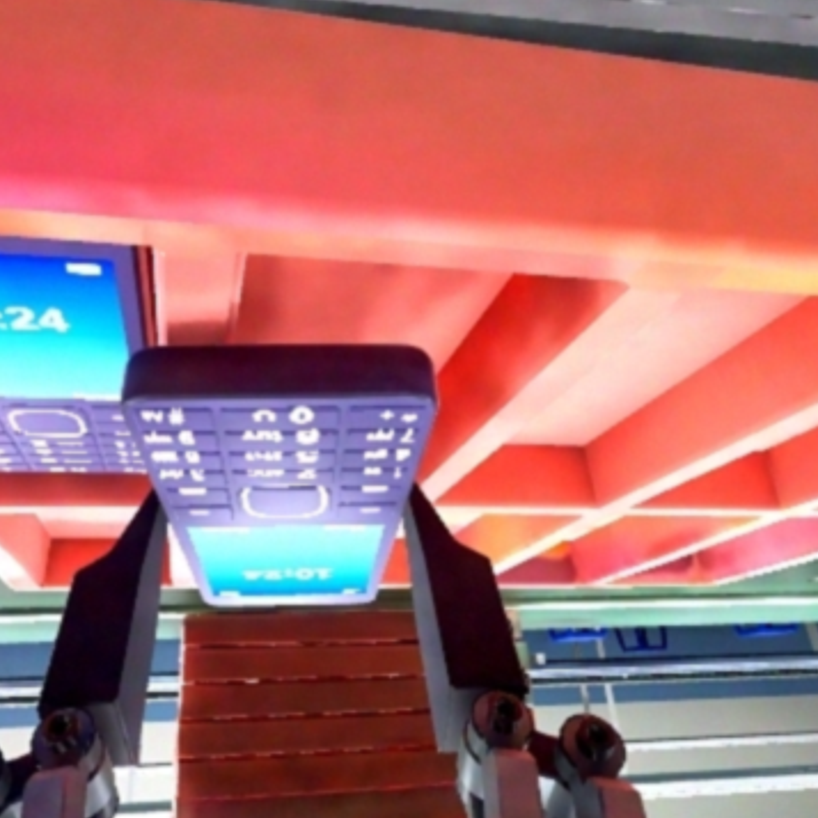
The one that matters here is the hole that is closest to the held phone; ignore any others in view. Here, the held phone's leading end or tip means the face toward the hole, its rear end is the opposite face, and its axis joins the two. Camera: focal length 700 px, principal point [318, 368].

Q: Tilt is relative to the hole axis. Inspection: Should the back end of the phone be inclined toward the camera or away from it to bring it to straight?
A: The back end should be inclined 7° away from the camera.

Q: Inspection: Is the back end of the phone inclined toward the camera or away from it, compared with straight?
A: The back end is inclined 7° toward the camera.

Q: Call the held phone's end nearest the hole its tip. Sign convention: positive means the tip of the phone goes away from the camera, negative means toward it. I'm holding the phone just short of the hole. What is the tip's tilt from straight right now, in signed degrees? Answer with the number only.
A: 7

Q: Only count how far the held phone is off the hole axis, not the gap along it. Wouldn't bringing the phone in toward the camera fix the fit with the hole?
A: Yes

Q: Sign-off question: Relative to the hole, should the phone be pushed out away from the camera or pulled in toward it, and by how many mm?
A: In toward the camera, 13 mm

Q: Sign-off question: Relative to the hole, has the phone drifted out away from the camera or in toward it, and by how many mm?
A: Out away from the camera, 13 mm

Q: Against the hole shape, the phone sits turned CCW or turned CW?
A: CCW

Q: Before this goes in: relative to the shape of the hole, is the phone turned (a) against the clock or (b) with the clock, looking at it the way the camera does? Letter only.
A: a

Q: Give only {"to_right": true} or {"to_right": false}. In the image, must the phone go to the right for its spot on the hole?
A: {"to_right": true}
